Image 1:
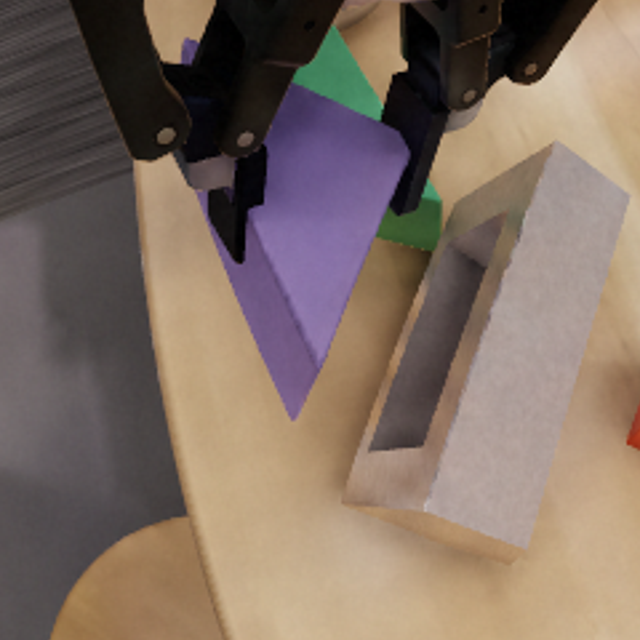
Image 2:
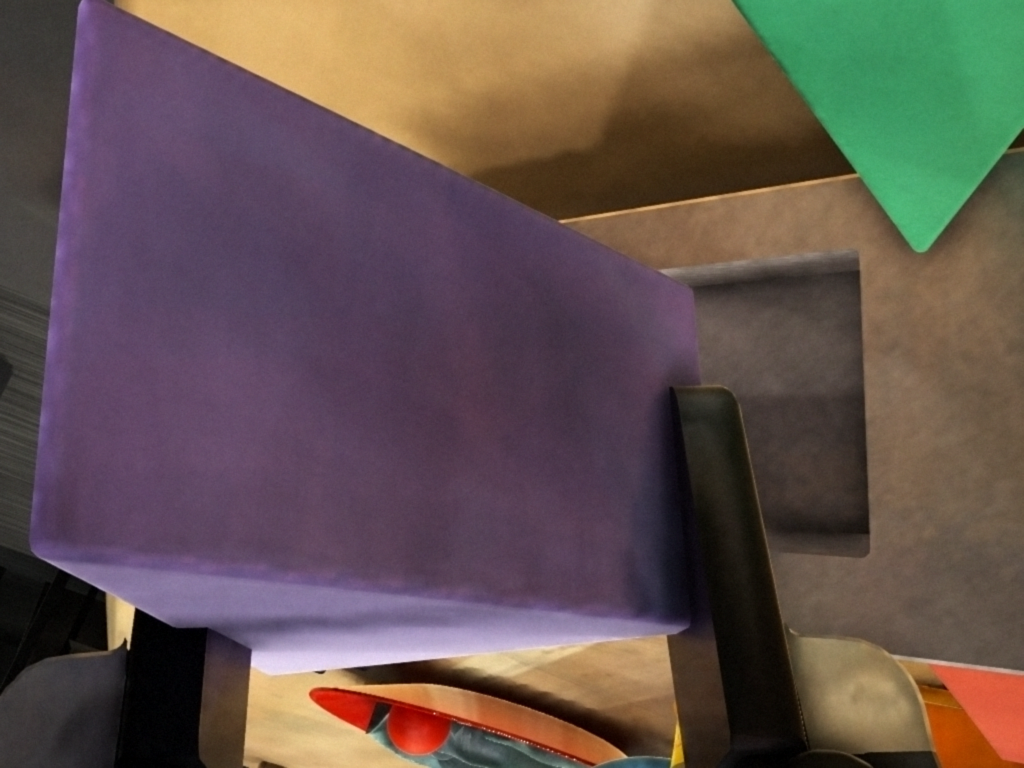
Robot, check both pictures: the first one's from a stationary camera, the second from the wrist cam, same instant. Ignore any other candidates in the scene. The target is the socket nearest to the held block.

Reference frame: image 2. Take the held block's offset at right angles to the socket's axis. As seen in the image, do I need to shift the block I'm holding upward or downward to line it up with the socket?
upward
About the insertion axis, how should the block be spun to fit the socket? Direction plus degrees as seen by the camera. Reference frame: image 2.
CW 11°
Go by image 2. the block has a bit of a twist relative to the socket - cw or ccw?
ccw
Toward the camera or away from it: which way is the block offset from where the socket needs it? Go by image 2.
Away
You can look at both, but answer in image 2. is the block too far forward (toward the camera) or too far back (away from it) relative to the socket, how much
too far back, 2.8 mm
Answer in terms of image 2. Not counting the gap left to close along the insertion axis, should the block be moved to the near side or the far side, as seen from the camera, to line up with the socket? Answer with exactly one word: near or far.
near
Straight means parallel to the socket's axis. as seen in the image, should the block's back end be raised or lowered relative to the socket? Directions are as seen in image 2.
it should be lowered.
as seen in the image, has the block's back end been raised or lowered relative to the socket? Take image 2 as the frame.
it's been raised.
